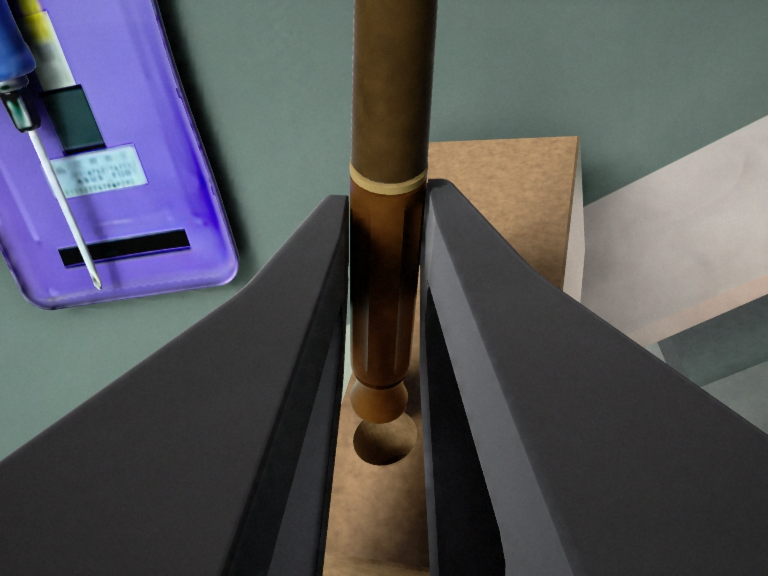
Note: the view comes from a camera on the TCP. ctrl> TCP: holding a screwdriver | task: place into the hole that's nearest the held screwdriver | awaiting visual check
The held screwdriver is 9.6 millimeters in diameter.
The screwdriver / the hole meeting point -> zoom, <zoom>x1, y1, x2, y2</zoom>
<zoom>210, 250, 480, 520</zoom>
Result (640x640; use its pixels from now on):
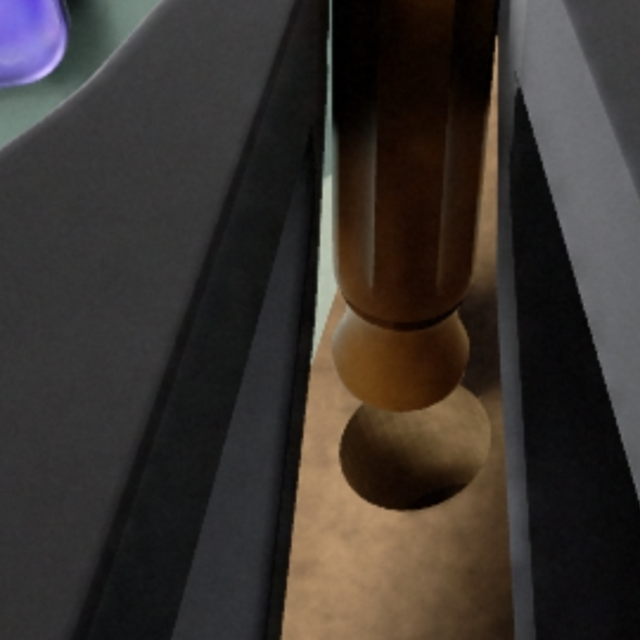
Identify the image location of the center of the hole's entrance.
(414, 442)
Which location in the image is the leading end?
(400, 359)
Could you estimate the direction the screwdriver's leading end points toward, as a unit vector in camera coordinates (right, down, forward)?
[-0.03, 0.70, 0.71]
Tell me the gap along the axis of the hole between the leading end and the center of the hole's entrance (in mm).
5.7 mm
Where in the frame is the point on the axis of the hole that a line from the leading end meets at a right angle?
(396, 396)
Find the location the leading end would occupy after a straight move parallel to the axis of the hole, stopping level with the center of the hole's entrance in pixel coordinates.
(417, 405)
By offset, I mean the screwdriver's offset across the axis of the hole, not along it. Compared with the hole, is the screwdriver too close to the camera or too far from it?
Too far
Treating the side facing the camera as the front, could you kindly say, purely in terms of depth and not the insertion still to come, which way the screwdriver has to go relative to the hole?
Toward the front
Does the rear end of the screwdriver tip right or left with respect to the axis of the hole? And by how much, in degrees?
right, 14°
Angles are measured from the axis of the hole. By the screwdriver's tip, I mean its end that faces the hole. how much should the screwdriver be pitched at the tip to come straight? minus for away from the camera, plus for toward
+5°
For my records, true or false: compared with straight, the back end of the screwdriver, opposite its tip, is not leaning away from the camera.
True
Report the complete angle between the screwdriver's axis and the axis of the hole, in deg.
14°
